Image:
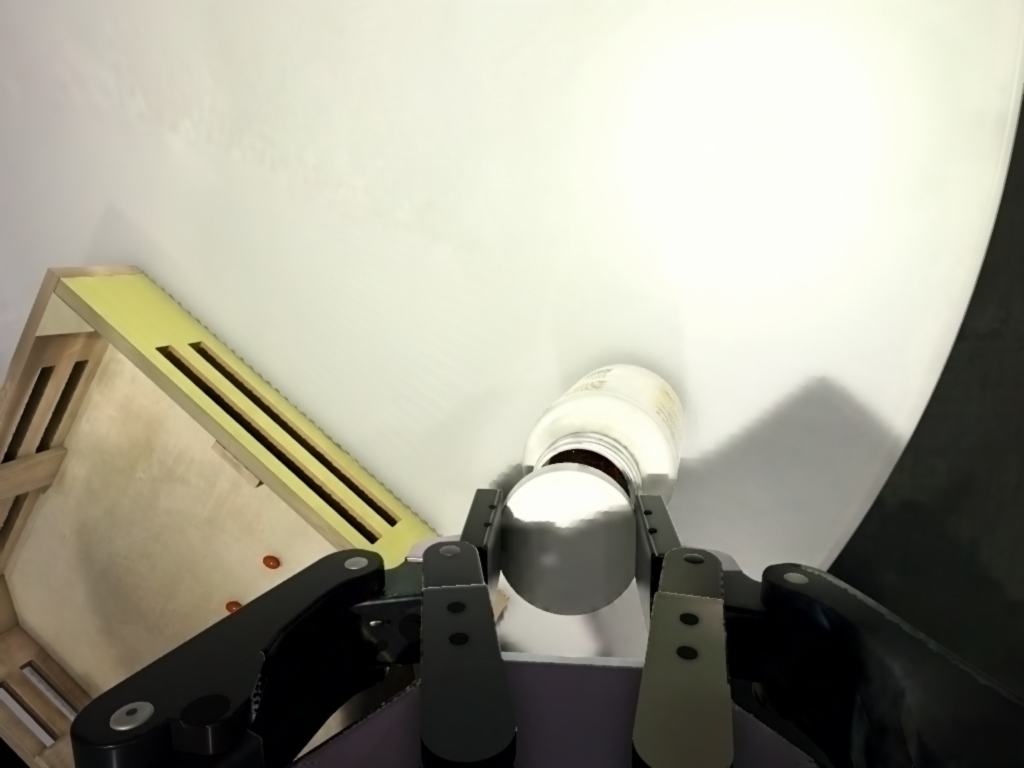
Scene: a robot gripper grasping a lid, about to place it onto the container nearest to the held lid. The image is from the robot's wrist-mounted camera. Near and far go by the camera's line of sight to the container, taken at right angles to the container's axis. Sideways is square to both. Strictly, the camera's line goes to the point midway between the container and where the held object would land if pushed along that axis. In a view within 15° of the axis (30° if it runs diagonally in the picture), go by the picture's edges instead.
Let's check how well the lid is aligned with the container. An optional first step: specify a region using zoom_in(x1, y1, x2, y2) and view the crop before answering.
zoom_in(420, 340, 710, 630)
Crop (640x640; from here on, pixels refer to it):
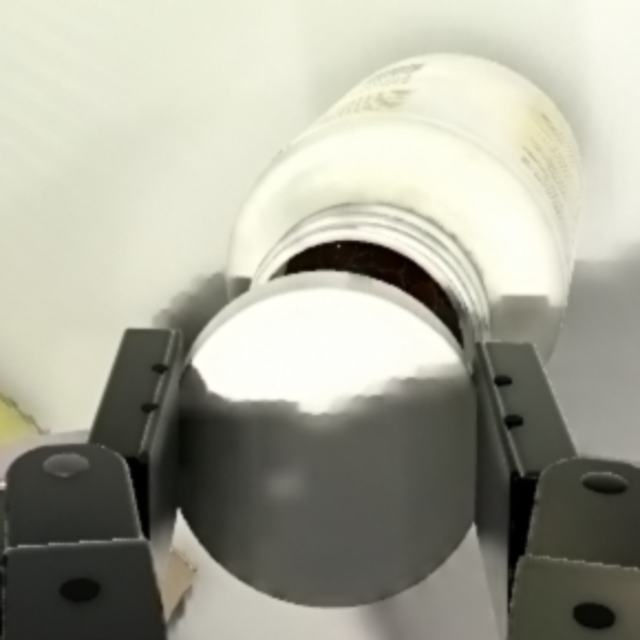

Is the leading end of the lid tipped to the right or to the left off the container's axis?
Left

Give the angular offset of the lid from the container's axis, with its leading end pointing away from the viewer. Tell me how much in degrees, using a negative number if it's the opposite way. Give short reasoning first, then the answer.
Leading end at (326, 424)
10 mm back along its center line: (326, 446)
If it were straight, that would be at (307, 458)
The difference has a component of 18.6 px toward the viewer
At about 7.29 px/mm, that's 18.6 / 7.29 = 2.6 mm
Its tail end leans asin(2.6 / 10) = 15° that way, so its leading end points away from the viewer
=> 15

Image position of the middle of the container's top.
(356, 341)

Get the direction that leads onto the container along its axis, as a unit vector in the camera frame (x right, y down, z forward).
[0.31, -0.20, 0.93]

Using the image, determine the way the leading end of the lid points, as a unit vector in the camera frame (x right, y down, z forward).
[0.08, -0.04, 1.00]

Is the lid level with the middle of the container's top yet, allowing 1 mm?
No

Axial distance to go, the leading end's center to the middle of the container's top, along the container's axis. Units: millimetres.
28.9 mm

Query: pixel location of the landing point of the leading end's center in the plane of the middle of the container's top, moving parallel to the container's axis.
(370, 343)
